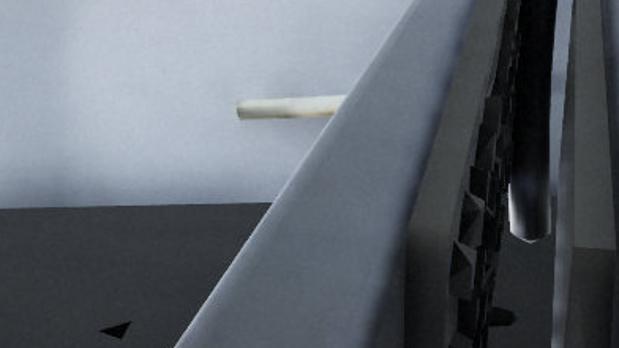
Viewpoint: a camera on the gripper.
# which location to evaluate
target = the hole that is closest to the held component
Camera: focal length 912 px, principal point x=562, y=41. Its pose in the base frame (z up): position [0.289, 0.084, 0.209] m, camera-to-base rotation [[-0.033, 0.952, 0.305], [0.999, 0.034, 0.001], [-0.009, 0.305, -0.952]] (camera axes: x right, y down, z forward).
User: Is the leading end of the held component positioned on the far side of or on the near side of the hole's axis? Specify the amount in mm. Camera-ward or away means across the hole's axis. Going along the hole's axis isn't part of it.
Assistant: far side, 0.1 mm
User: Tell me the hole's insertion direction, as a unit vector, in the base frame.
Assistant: [1.00, 0.00, 0.00]
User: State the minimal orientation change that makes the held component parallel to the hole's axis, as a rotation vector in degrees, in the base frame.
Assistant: [0, -2, 1]
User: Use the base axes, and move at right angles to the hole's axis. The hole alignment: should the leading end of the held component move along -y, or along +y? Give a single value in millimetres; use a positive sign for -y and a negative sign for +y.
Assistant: 4.1
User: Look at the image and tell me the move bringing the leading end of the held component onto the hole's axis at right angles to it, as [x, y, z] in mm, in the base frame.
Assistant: [0.0, -4.1, 0.3]
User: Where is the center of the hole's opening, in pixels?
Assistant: x=490, y=316
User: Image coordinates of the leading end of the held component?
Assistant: x=529, y=243
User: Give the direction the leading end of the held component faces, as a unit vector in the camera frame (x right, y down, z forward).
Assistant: [-0.05, 0.94, 0.34]
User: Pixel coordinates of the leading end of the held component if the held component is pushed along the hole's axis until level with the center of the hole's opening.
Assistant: x=527, y=315
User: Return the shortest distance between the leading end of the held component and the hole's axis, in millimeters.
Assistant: 4.1 mm
